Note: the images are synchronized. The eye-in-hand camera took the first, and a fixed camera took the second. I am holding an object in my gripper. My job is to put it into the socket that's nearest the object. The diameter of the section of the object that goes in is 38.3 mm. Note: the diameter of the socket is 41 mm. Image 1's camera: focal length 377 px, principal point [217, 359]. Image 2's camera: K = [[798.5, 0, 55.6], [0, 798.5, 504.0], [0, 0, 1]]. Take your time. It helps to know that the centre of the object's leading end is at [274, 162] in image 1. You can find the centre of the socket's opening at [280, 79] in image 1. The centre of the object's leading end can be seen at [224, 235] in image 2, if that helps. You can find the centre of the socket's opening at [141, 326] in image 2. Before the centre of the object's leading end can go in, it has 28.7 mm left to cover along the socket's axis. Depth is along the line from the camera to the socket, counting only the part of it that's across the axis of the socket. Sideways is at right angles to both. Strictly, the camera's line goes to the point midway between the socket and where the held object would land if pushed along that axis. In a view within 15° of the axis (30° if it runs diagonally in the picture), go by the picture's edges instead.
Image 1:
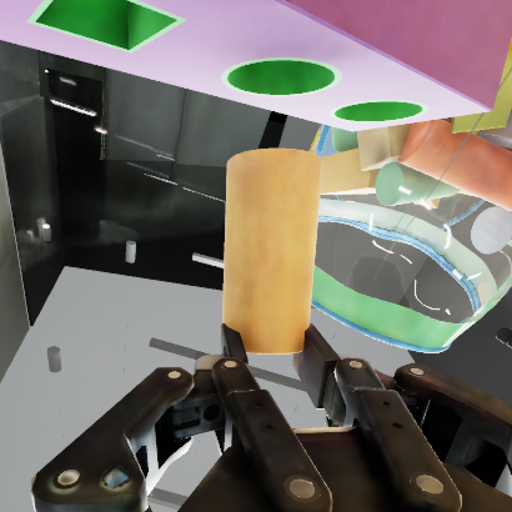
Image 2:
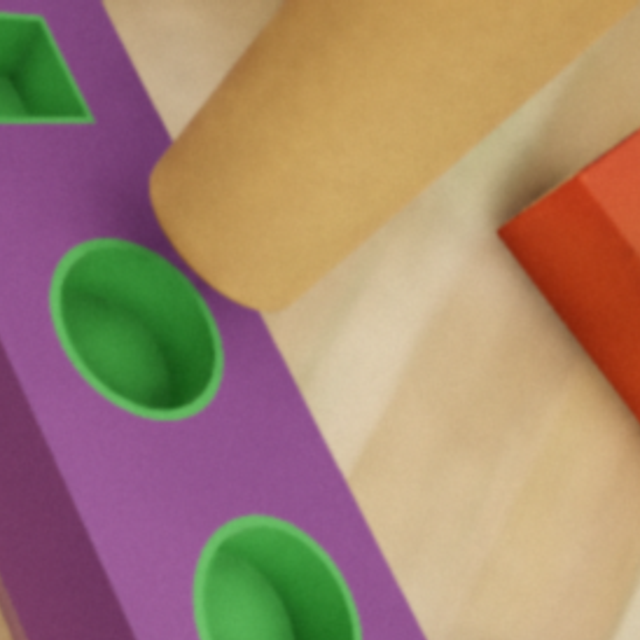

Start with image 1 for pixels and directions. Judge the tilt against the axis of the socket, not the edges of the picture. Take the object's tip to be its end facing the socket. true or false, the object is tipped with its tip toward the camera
false
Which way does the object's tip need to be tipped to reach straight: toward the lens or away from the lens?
Toward the lens, by 8°.
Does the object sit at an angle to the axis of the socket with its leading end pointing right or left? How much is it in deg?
Left, 2°
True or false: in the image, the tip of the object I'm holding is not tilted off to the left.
False
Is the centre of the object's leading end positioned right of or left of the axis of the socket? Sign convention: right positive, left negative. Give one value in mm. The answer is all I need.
0.1
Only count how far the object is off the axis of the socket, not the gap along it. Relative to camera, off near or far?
Near
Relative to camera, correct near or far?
Far
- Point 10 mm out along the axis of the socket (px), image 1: [277, 110]
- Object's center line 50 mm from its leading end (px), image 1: [268, 288]
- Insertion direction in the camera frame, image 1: [0.03, -0.93, -0.37]
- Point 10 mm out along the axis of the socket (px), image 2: [166, 302]
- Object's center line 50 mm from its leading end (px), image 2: [446, 6]
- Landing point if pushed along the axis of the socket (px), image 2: [145, 313]
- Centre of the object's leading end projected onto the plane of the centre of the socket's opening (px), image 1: [280, 76]
